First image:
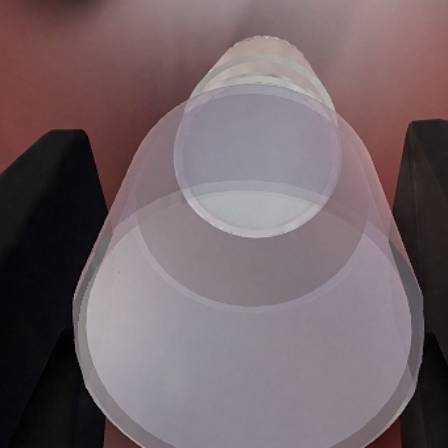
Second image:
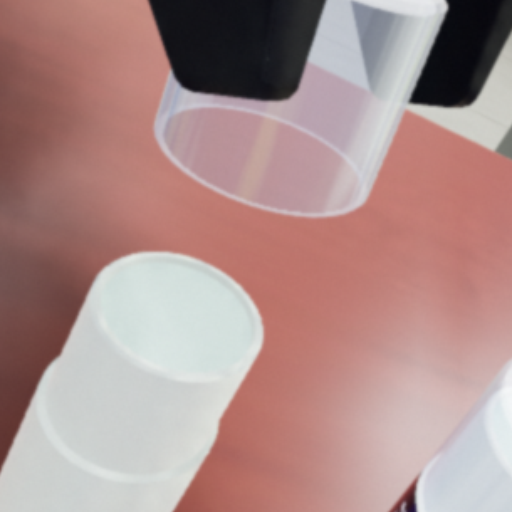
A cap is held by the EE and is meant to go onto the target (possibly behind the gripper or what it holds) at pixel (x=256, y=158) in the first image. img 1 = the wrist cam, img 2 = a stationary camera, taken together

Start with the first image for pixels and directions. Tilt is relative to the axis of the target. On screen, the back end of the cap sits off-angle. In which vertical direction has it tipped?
Down

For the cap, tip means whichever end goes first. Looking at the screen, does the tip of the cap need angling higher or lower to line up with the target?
Lower
